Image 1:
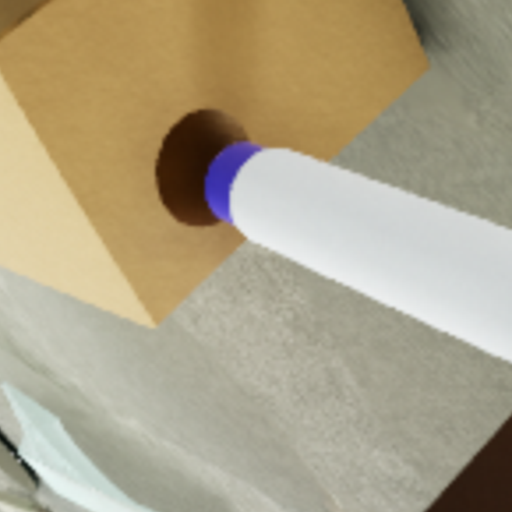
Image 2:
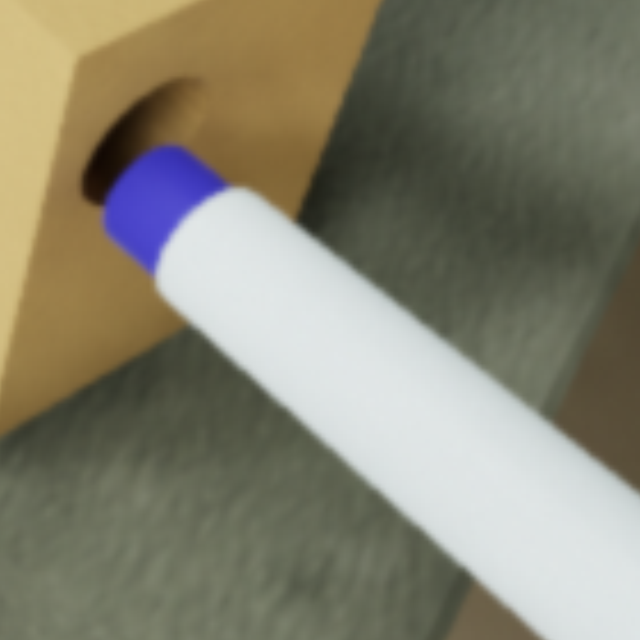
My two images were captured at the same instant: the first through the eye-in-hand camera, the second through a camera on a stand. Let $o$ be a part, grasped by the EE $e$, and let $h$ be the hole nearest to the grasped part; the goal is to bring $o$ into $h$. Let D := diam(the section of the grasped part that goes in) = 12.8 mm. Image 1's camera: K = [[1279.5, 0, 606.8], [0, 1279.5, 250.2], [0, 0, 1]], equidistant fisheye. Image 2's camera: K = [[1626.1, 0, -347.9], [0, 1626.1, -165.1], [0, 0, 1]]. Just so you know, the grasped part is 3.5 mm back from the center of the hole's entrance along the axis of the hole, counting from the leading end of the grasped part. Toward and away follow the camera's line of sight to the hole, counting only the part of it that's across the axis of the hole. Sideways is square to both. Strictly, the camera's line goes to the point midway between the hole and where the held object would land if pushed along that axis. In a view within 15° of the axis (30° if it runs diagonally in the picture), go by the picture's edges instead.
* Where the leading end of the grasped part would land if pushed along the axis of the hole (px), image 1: (223, 178)
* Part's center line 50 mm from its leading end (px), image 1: (482, 282)
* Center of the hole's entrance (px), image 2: (145, 141)
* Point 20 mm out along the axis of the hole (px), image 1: (297, 188)
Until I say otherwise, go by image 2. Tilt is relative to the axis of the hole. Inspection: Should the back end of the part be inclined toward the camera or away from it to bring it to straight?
The back end should be inclined 6° away from the camera.
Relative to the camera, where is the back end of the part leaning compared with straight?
Toward the camera
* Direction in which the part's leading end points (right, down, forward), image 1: [-0.73, -0.25, 0.63]
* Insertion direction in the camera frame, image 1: [-0.79, -0.17, 0.58]
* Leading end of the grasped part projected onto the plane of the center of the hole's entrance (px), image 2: (118, 165)
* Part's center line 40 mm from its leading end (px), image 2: (514, 504)
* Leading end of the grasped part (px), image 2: (144, 190)
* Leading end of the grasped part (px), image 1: (238, 181)
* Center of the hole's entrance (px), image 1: (205, 168)
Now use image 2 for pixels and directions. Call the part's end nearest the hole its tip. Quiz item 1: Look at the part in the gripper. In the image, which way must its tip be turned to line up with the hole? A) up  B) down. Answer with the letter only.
A
